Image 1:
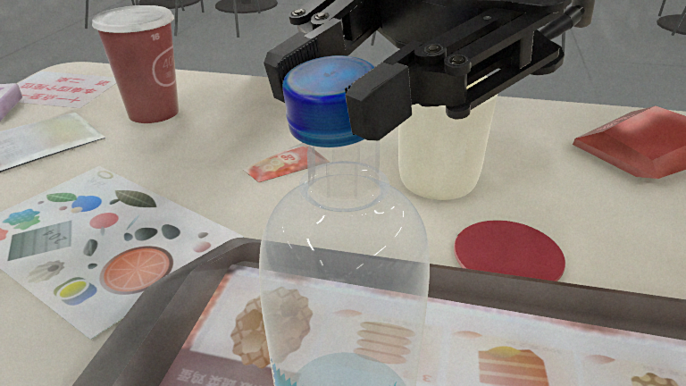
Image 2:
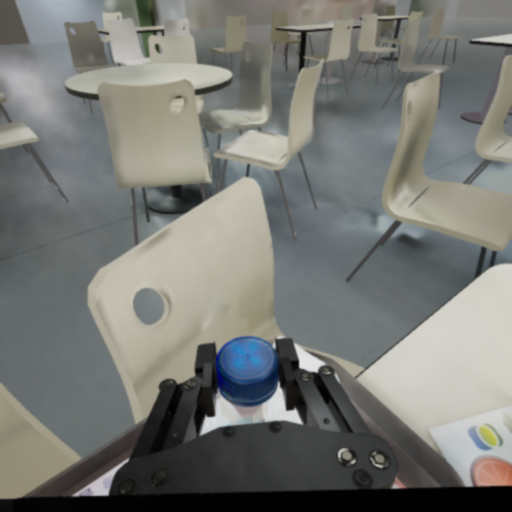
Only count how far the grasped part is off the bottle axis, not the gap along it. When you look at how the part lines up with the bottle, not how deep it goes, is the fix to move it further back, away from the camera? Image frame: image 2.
No

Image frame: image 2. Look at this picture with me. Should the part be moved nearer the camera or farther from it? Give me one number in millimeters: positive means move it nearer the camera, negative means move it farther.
+1.8 mm

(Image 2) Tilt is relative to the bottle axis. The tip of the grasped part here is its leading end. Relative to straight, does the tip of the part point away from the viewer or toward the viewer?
toward

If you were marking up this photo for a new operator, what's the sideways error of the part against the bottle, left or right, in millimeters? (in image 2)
Right, 2.0 mm
